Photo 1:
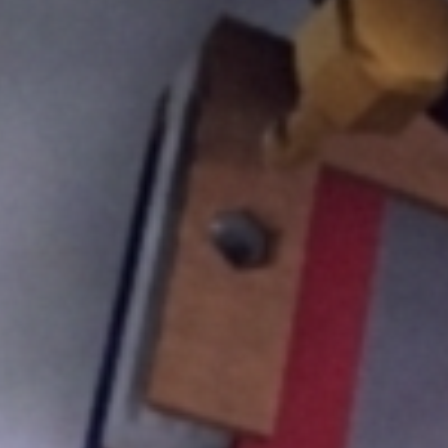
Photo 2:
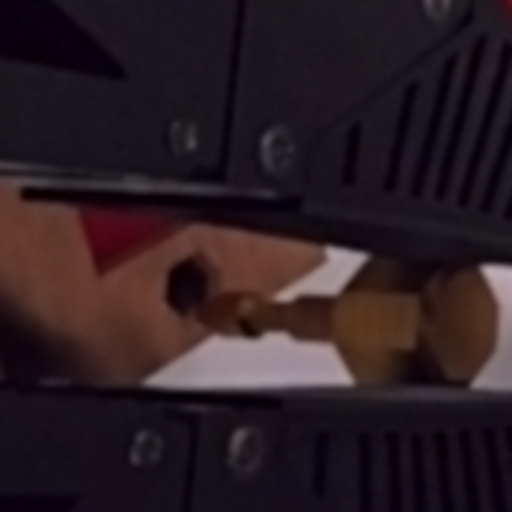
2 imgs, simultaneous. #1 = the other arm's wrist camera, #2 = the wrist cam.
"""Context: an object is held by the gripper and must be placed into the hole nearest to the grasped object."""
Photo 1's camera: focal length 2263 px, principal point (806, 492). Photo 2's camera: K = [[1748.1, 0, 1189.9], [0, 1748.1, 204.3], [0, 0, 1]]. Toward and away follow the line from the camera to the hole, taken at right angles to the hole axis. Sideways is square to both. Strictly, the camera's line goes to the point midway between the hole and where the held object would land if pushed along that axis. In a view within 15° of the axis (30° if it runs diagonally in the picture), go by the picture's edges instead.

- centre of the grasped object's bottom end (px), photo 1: (273, 164)
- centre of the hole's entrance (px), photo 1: (243, 233)
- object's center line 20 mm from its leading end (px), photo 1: (344, 90)
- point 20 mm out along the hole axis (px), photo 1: (307, 164)
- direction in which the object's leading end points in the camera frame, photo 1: [-0.57, 0.29, 0.77]
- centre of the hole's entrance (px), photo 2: (193, 288)
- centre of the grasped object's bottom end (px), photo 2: (201, 313)
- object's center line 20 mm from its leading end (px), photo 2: (344, 320)
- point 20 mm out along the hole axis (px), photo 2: (333, 297)
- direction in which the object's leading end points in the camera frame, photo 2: [-0.98, -0.03, 0.21]
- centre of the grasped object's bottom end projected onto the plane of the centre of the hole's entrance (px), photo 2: (155, 310)
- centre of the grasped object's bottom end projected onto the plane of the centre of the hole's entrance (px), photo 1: (253, 186)
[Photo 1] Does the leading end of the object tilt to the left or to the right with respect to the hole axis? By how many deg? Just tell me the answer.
left, 1.0°
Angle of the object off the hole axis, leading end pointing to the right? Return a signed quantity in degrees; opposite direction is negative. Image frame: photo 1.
-1.0
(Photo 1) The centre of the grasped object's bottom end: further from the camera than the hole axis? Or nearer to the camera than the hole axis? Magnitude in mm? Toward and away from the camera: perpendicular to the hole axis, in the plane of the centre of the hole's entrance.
further, 5.9 mm
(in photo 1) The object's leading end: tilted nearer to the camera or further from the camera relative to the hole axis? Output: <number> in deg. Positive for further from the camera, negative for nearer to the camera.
-0.8
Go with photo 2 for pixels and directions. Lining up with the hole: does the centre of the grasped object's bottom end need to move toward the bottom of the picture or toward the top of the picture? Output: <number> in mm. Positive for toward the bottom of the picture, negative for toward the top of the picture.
-3.0
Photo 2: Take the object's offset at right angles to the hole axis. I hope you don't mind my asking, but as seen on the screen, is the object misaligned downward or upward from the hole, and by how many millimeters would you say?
Downward, 3.0 mm
